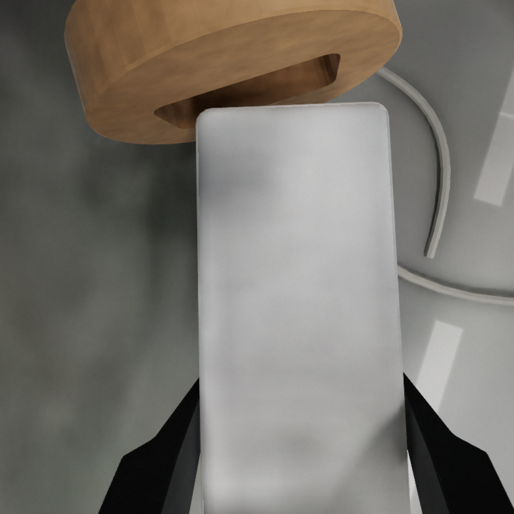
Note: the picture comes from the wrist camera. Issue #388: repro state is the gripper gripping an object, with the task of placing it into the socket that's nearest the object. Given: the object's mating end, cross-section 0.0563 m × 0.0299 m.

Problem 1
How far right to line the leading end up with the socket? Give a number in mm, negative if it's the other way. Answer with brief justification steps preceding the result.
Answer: Leading end at [292, 114], socket at [252, 95]
Gap along the axis ≈ 10.7 mm
Pushed straight in, it lands at [282, 82]
Its miss has a component of 32.8 px right
Scale that way ≈ 3.1 px/mm
Offset = 32.8 / 3.1 = 10.6 mm
Answer: -10.6

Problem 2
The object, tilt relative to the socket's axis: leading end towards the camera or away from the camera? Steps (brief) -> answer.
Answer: If it were straight, the object would be seen about 77° from end-on
It's seen about 74° from end-on
Its tail end leans 77 - 74 = 3° towards the camera, so its leading end points away from the camera
Answer: away

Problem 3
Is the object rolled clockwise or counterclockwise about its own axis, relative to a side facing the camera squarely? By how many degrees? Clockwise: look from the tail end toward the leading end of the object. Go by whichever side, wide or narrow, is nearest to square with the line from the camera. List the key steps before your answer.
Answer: Across its leading end, its midline runs from [209, 118] to [376, 111]
Square to the camera, that would run from [208, 118] to [376, 111]
So it's rolled about 1° counterclockwise
Answer: counterclockwise, 1°

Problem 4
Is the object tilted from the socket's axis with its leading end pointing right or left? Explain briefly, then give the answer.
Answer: Leading end at [292, 114]
50 mm back along its center line: [297, 274]
If it were straight, that would be at [338, 266]
The difference has a component of 41.3 px left
At about 3.23 px/mm, that's 41.3 / 3.23 = 12.8 mm
Its tail end leans asin(12.8 / 50) = 15° that way, so its leading end points right
Answer: right

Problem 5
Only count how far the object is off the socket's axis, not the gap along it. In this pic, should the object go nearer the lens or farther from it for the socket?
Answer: Farther
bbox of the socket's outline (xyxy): [147, 49, 342, 131]
